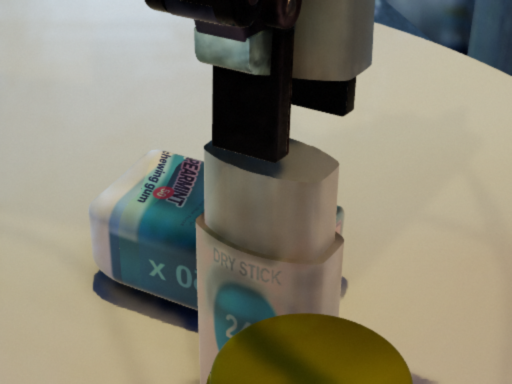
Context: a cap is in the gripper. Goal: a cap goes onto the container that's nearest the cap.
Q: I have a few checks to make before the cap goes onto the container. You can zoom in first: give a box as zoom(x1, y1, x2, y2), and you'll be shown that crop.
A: zoom(170, 10, 460, 300)
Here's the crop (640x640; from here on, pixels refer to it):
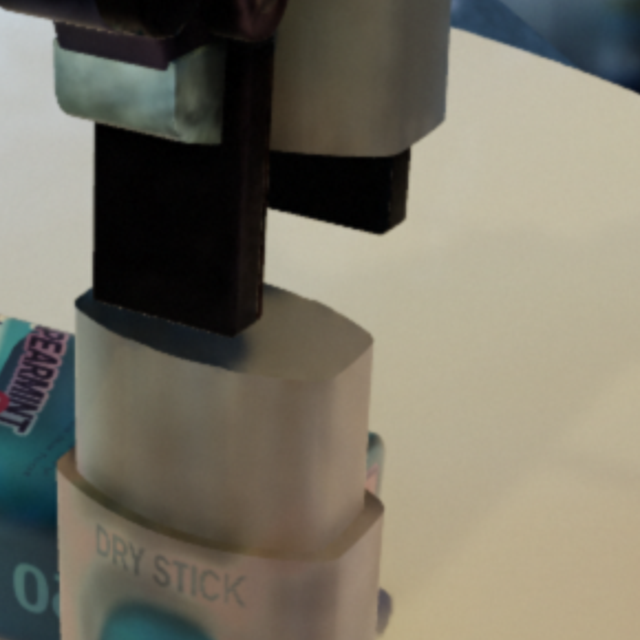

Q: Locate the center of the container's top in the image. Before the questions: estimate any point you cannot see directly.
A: (221, 318)

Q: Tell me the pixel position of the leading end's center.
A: (266, 105)

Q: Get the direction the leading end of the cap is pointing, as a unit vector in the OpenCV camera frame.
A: [0.00, 0.87, 0.49]

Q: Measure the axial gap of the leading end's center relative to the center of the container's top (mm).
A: 26 mm

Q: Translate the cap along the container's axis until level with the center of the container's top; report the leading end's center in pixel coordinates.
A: (260, 284)

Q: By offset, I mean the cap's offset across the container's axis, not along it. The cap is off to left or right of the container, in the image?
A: Right

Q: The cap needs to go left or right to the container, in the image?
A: Left

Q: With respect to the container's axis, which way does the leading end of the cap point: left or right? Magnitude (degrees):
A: Right, 1.0 degrees

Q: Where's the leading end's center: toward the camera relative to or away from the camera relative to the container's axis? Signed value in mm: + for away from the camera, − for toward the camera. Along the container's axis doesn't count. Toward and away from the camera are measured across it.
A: +10

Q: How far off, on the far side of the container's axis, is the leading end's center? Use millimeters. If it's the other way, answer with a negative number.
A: +10

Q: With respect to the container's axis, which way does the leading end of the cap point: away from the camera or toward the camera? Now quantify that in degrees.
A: Toward, 0.9 degrees
